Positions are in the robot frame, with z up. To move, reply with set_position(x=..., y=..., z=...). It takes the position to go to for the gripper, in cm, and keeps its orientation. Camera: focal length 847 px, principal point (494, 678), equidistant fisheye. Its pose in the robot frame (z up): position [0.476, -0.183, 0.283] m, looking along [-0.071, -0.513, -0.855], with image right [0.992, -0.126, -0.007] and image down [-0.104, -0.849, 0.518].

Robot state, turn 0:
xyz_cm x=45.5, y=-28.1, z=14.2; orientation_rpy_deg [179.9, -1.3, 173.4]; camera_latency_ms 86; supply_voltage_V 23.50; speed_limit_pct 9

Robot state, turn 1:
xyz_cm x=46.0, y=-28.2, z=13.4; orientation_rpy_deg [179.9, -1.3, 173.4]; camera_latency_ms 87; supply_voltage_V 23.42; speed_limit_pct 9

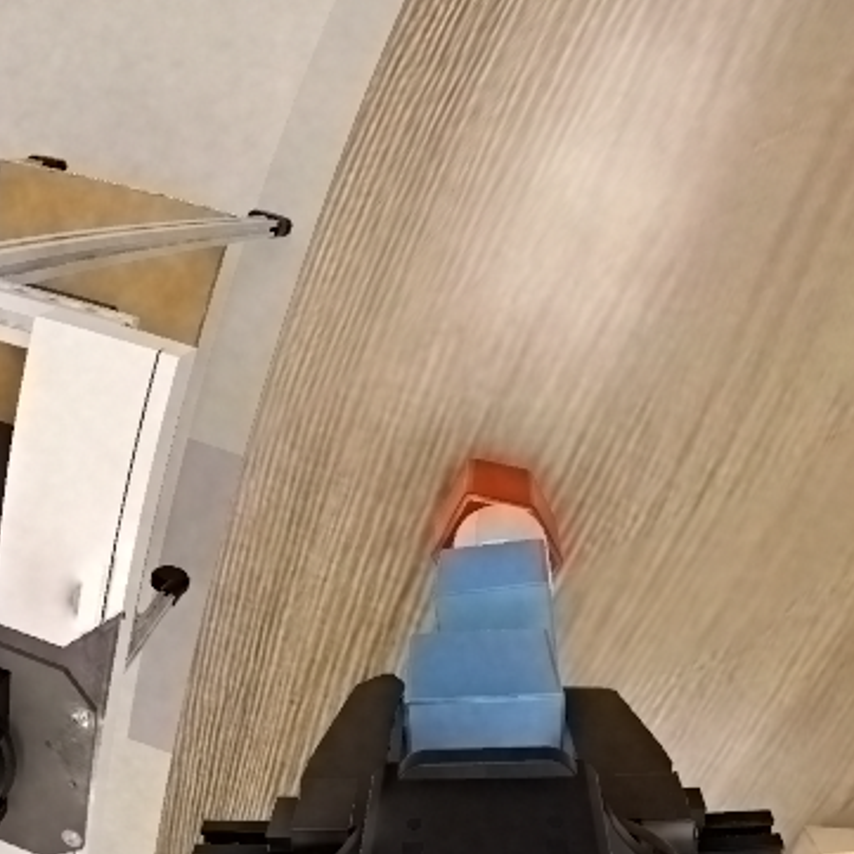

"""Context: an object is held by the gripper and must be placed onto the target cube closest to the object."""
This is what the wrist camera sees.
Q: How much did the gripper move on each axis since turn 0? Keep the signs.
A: x=0.5, y=-0.1, z=-0.8
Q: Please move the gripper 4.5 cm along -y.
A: set_position(x=46.0, y=-32.7, z=13.4)
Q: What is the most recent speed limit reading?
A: 9%
